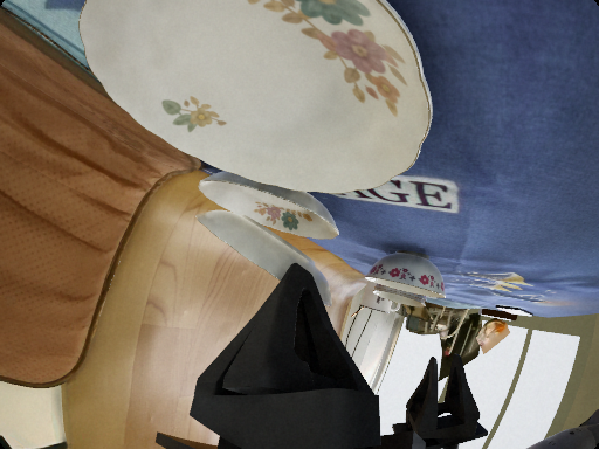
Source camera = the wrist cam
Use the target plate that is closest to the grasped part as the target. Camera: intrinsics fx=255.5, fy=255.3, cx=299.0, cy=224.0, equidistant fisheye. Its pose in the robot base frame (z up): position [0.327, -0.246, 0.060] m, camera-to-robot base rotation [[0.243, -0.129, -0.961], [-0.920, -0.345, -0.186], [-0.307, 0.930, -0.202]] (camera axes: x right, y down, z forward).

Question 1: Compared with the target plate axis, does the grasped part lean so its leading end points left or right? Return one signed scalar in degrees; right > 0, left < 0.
14.6
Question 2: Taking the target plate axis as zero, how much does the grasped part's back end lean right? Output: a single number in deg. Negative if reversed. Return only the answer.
-14.6
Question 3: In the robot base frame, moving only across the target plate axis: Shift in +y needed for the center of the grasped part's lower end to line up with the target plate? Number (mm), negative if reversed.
13
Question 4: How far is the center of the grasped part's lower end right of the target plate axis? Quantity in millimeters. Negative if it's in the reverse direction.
14
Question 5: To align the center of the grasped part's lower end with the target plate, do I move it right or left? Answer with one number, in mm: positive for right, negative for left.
-14
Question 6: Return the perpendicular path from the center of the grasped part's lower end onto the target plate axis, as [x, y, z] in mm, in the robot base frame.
[-13.5, 13.1, 0.0]
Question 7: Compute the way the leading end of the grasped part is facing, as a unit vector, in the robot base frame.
[0.09, -0.25, -0.96]
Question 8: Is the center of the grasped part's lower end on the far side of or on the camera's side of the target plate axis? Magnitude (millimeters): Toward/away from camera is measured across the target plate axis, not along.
Unclear from this view: somewhere between 15 mm to the camera's side and 4 mm to the far side. I'd look again from closer, or from another side.
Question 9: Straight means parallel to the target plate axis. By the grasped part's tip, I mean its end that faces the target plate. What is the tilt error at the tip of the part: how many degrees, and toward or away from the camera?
4.3° toward the camera
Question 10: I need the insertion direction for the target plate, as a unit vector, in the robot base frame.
[0.00, 0.00, -1.00]
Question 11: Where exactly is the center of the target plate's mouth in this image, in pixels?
(266, 213)
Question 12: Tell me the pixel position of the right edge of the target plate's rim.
(332, 236)
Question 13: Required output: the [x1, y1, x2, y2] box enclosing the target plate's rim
[200, 181, 335, 237]
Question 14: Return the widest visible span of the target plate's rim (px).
143
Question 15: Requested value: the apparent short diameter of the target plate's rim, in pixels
31
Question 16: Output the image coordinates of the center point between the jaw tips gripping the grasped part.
(299, 272)
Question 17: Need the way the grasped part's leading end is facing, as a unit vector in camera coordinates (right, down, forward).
[0.54, -0.82, 0.15]
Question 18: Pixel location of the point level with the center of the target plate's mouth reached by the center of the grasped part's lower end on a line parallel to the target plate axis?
(286, 216)
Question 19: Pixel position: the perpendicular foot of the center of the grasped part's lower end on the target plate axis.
(259, 234)
